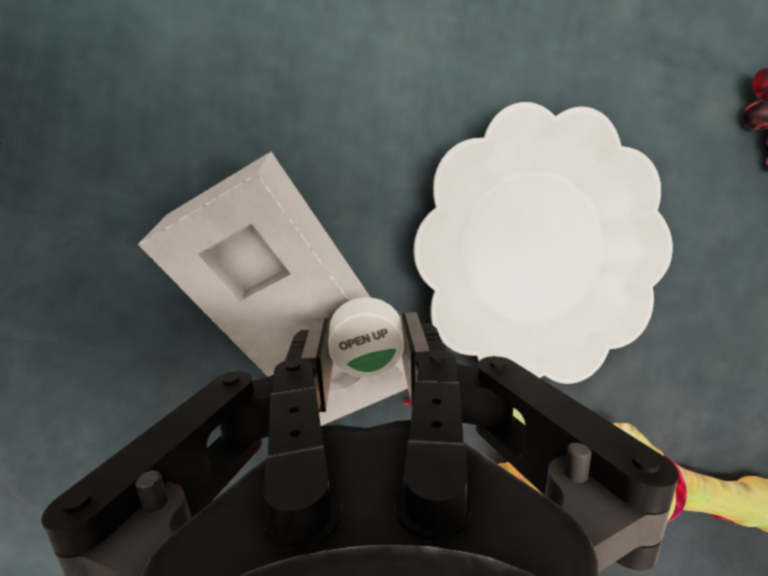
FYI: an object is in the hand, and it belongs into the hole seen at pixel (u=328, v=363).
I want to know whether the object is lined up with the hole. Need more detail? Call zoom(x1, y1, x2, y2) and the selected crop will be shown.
zoom(220, 170, 490, 440)
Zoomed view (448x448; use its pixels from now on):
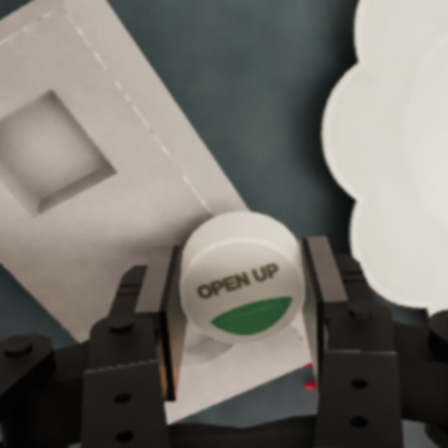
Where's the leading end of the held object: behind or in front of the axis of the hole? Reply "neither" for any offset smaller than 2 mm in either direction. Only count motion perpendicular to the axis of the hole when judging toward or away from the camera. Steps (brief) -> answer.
Leading end at (242, 264), hole at (180, 320)
Gap along the axis ≈ 7.8 mm
Pushed straight in, it lands at (241, 247)
Its miss has a component of 73.6 px toward the viewer
Scale that way ≈ 2.79 px/mm
Offset = 73.6 / 2.79 = 26.4 mm
So: in front
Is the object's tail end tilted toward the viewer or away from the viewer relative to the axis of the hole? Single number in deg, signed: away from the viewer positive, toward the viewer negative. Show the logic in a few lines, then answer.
Leading end at (242, 264)
10 mm back along its center line: (242, 285)
If it were straight, that would be at (243, 289)
The difference has a component of 3.6 px toward the viewer
At about 3.13 px/mm, that's 3.6 / 3.13 = 1.2 mm
Its tail end leans asin(1.2 / 10) = 7° that way, so its leading end points away from the viewer
So: -7
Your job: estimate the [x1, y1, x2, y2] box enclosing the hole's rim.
[115, 269, 244, 366]
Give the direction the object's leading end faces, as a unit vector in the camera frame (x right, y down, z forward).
[-0.05, -0.43, 0.90]
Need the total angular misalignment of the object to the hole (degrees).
7°
